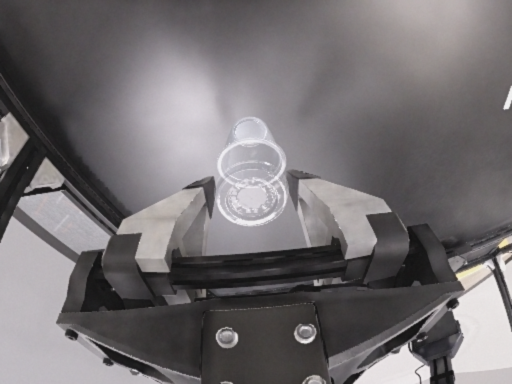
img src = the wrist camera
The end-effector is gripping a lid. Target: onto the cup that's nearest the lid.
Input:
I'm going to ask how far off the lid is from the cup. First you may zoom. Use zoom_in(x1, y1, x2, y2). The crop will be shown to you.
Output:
zoom_in(170, 100, 310, 240)
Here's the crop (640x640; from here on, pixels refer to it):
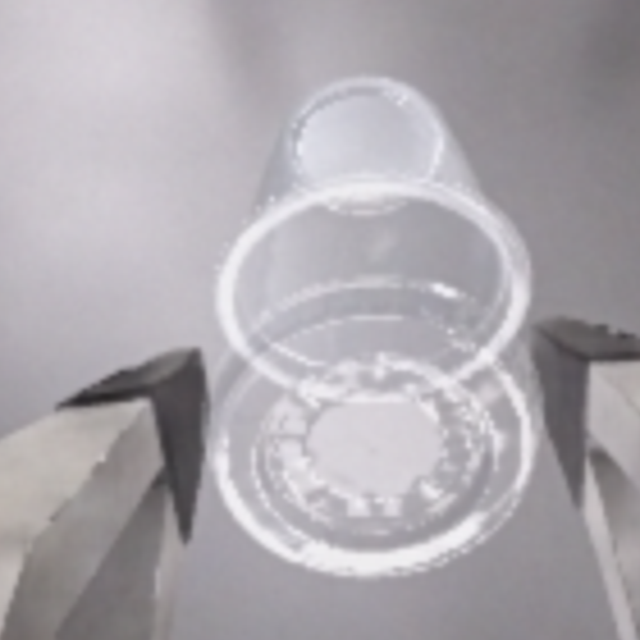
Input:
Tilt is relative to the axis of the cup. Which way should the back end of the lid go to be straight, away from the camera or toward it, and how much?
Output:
Away from the camera, 15 degrees.
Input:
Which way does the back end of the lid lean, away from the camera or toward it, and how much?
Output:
Toward the camera, 15 degrees.
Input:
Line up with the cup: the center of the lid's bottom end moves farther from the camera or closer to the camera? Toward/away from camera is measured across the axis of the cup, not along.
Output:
closer
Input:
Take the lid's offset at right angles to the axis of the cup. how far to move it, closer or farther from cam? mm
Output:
closer, 12.5 mm
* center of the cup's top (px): (373, 302)
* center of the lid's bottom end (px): (373, 426)
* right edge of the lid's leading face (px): (544, 414)
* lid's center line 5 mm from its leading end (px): (374, 448)
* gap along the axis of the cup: 11.5 mm
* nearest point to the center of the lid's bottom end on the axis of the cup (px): (378, 364)
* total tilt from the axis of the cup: 15 degrees
